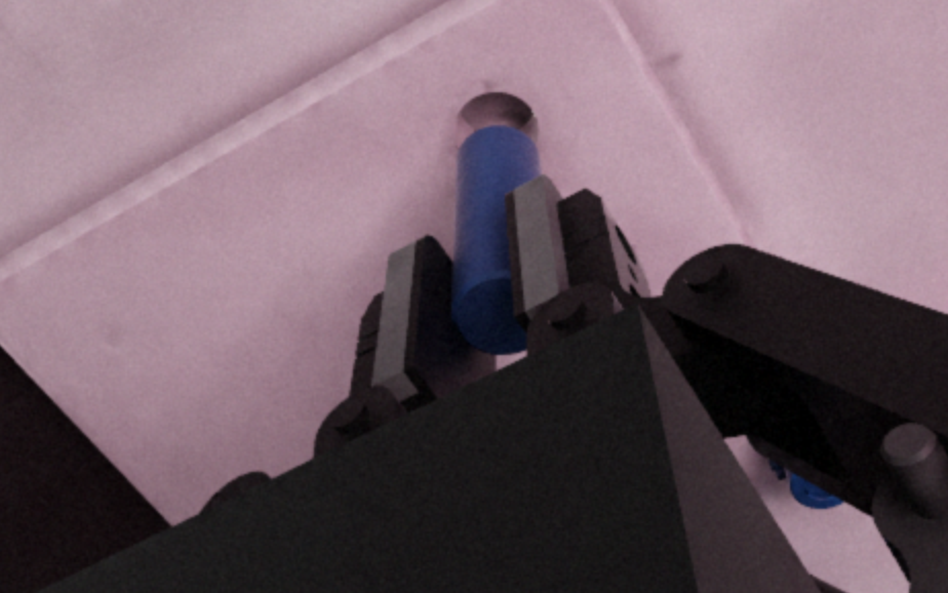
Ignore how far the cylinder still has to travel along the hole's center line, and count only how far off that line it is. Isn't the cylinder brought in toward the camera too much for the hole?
Yes
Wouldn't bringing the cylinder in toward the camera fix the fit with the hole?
No
